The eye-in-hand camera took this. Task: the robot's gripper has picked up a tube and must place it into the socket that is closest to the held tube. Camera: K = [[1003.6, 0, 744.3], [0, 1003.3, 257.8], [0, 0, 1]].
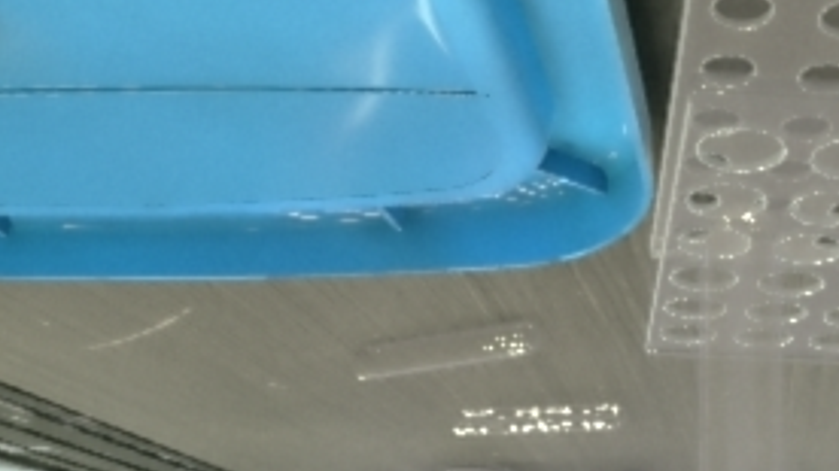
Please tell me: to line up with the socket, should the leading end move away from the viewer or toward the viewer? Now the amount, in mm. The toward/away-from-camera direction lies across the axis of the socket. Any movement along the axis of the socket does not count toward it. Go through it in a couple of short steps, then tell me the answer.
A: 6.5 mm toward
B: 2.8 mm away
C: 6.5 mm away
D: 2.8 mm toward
Leading end at [739, 202], socket at [741, 152]
Gap along the axis ≈ 12.1 mm
Pushed straight in, it lands at [740, 131]
Its miss has a component of 20.3 px toward the viewer
Scale that way ≈ 3.13 px/mm
Offset = 20.3 / 3.13 = 6.5 mm
Answer: C
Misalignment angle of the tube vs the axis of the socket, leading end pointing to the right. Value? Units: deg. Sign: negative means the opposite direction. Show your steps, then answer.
Leading end at [739, 202]
30 mm back along its center line: [741, 406]
If it were straight, that would be at [738, 399]
The difference has a component of 3.1 px to the right
At about 7.12 px/mm, that's 3.1 / 7.12 = 0.4 mm
Its rear end leans asin(0.4 / 30) = 1° that way, so its leading end points to the left
Answer: -1
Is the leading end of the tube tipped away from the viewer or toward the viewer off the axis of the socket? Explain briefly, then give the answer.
If it were straight, the tube would be seen about 64° from end-on
It's seen about 76° from end-on
Its rear end leans 76 - 64 = 12° away from the viewer, so its leading end points toward the viewer
Answer: Toward
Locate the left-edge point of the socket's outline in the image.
[697, 151]
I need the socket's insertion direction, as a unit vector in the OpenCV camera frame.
[0.01, -0.92, 0.38]
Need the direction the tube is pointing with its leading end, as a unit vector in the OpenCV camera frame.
[-0.01, -0.98, 0.18]
